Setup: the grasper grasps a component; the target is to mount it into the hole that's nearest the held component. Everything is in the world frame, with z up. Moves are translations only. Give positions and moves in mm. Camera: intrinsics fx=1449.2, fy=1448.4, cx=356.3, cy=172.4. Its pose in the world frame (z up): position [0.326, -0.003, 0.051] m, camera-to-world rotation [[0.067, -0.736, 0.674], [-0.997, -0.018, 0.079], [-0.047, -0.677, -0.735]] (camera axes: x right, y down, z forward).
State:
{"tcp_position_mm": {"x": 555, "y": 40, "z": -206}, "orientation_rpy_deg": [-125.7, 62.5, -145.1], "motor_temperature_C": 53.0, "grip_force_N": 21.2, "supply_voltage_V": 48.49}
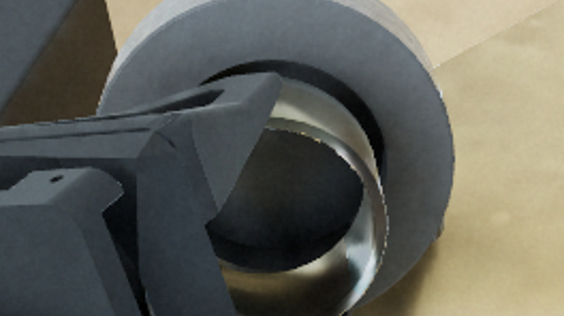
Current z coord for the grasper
-206 mm
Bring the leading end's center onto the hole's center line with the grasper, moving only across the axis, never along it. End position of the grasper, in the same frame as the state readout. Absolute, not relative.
{"x": 555, "y": 38, "z": -207}
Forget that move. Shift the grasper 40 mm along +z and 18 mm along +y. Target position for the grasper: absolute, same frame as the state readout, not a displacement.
{"x": 555, "y": 58, "z": -166}
